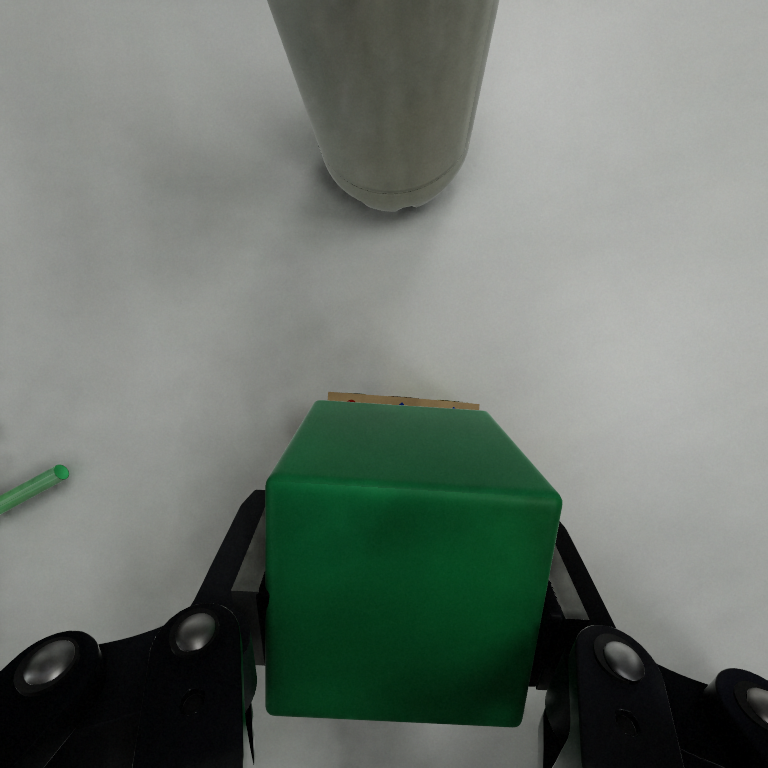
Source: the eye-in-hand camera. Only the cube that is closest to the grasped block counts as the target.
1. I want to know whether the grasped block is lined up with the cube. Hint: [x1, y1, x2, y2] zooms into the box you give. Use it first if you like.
[220, 270, 590, 640]
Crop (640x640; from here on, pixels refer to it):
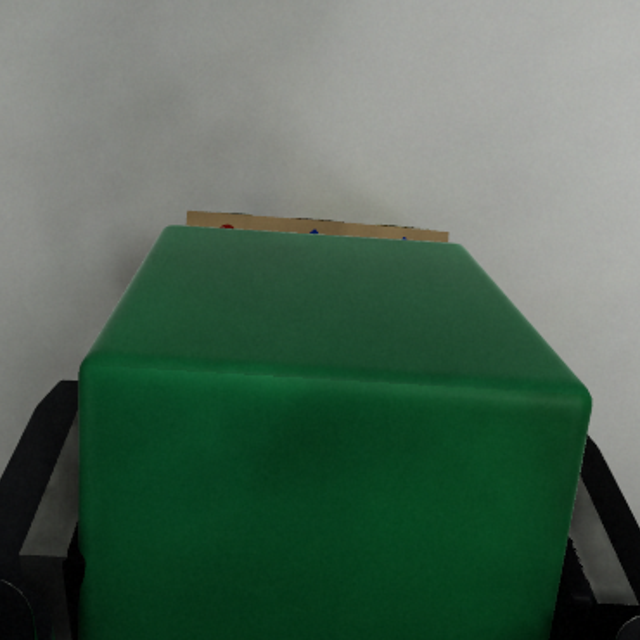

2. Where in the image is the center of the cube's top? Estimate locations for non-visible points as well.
(307, 353)

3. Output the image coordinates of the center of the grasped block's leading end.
(303, 370)

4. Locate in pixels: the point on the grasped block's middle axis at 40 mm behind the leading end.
(314, 533)

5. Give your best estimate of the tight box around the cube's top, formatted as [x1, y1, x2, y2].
[162, 208, 452, 504]

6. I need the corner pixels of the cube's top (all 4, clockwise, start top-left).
(185, 208), (452, 228), (436, 504), (162, 476)

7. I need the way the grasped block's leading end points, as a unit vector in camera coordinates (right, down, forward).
[0.00, -0.23, 0.97]

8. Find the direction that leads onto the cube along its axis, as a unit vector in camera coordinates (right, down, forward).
[0.07, 0.07, 1.00]

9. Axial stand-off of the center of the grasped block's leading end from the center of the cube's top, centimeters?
Hard to tell from nearly end-on: probably 0.60 to 2.10 cm. A side view would settle it.

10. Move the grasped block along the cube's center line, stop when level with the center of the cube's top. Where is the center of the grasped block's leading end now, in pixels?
(306, 353)

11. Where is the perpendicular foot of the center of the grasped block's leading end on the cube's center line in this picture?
(303, 369)

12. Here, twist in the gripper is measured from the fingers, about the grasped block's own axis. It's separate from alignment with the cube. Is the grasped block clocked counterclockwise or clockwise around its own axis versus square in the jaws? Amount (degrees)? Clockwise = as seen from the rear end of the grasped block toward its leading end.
Counterclockwise, 0.5°

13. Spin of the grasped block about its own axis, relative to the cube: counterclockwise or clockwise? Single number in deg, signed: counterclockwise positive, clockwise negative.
0.0

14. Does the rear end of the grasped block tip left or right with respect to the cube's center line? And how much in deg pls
Right, 3.9°

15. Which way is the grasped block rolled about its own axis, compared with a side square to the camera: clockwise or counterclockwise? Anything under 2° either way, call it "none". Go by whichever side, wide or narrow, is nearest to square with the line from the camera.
Clockwise

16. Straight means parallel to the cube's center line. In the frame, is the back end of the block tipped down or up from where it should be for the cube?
down

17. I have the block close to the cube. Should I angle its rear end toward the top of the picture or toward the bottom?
Top
